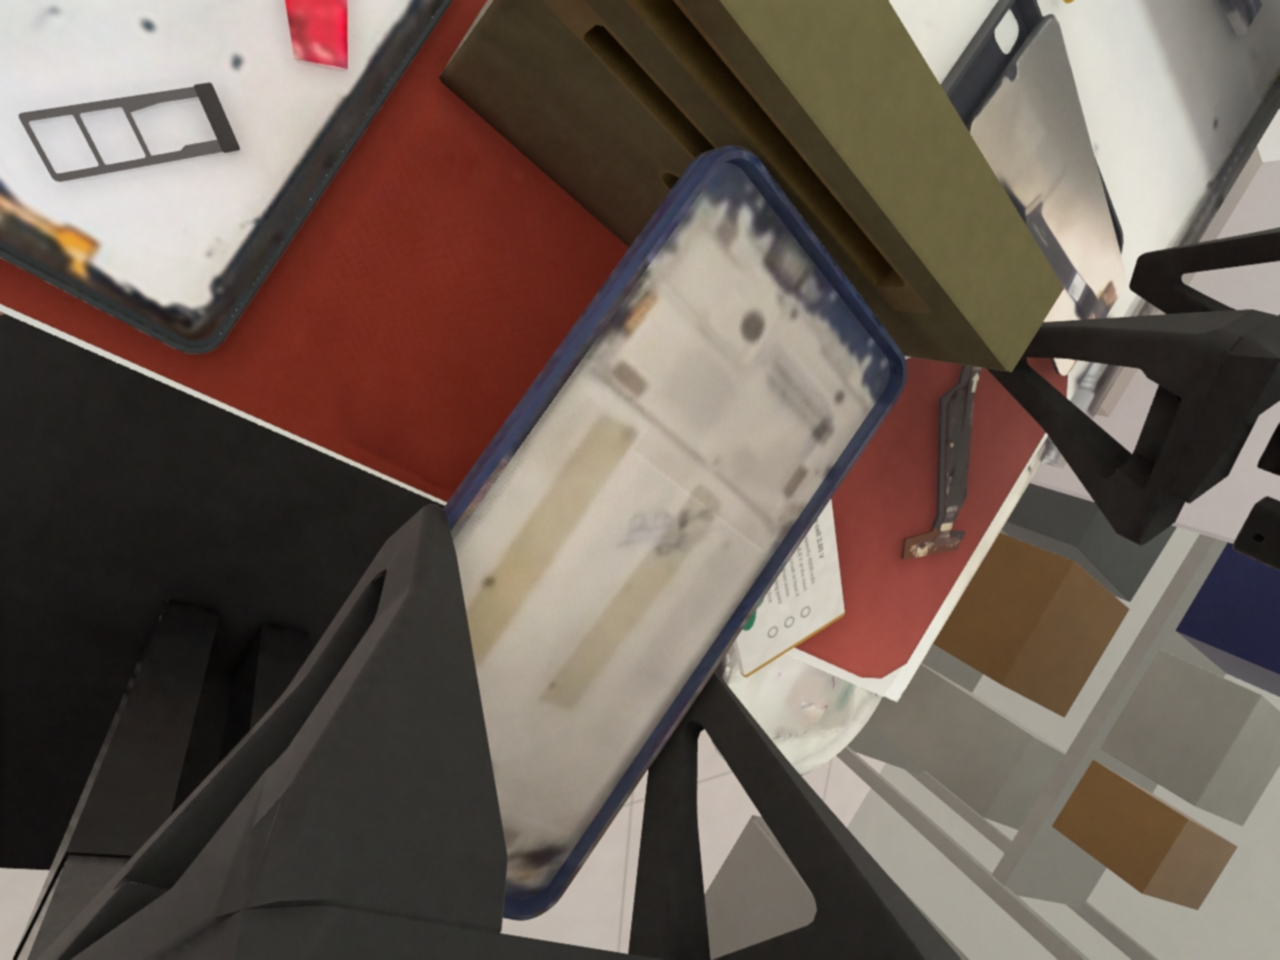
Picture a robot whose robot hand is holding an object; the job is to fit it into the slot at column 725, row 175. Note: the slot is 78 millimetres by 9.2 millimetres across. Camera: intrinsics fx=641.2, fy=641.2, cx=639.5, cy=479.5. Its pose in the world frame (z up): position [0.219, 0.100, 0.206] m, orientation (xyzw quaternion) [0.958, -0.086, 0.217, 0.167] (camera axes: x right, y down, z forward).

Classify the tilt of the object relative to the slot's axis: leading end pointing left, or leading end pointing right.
right

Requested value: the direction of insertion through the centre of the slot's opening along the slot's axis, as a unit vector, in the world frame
[0.67, 0.74, 0.00]

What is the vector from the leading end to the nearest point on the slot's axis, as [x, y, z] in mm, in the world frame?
[-19.4, 17.7, -14.3]

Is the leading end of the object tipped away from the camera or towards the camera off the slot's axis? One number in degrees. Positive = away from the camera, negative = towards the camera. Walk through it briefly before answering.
Leading end at x=829, y=264
50 mm back along its center line: x=701, y=448
If it were straight, that would be at x=709, y=455
The difference has a component of 1.7 px towards the camera
At about 0.59 px/mm, that's 1.7 / 0.59 = 2.9 mm
Its rear end leans asin(2.9 / 50) = 3° that way, so its leading end points away from the camera
So: 3

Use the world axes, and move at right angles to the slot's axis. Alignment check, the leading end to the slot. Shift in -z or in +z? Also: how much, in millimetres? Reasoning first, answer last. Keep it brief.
Move right ≈ -29.8 mm, along [0.64, -0.58, 0.50]
Move away from the camera ≈ -0.7 mm, along [0.37, -0.34, -0.87]
z: -29.8 × 0.5 + -0.7 × -0.87 = -14.3 mm
So: -z, 14.3 mm

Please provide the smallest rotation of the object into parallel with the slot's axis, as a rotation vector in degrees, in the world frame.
[1, -1, 4]
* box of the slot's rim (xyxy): [581, 21, 839, 285]
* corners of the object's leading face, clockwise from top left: x=724, y=146, x=750, y=138, x=913, y=361, x=887, y=357
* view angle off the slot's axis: 65 degrees
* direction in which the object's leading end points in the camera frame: [0.57, -0.82, 0.06]
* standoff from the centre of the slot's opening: 3.7 mm
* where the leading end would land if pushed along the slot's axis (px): x=838, y=250
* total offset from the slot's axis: 29.8 mm
